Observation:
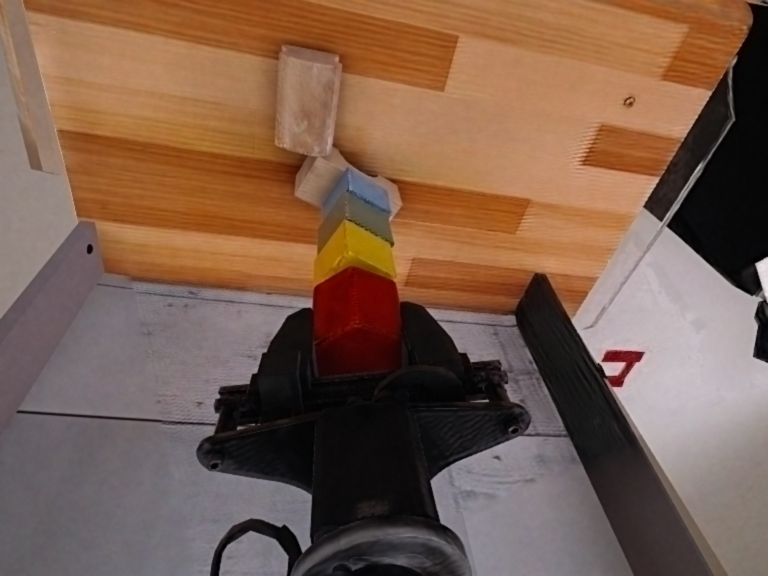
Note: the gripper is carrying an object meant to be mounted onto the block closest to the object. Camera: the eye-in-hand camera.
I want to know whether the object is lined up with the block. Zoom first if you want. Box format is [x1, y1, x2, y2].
[230, 220, 460, 450]
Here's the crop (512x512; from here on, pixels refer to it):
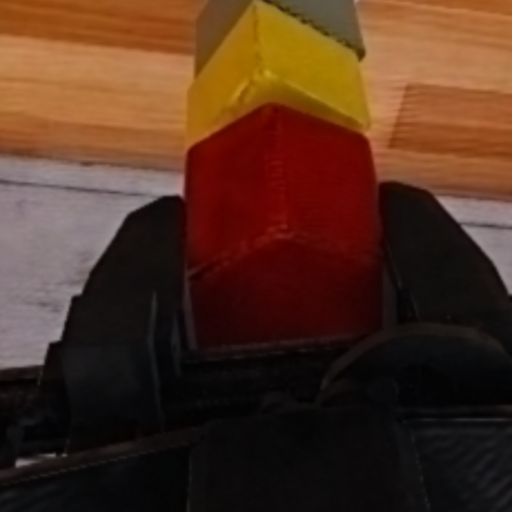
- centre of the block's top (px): (278, 148)
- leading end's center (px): (281, 184)
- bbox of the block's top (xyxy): [183, 69, 373, 218]
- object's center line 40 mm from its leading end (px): (291, 319)
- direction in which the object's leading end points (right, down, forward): [-0.09, -0.57, 0.82]
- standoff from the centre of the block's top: 0.0049 m
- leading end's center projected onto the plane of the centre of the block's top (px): (280, 169)
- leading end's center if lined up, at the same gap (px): (279, 163)

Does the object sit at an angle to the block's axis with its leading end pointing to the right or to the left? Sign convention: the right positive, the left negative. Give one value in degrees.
0

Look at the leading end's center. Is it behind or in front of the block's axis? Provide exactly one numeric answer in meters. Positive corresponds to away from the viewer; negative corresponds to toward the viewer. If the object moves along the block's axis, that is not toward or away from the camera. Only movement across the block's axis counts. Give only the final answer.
0.0059

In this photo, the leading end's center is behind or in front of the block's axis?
behind

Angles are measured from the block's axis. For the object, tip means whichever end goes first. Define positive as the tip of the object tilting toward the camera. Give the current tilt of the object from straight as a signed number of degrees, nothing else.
-4

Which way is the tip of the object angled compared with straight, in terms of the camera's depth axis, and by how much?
Away from the camera, 4°
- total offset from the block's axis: 0.0059 m
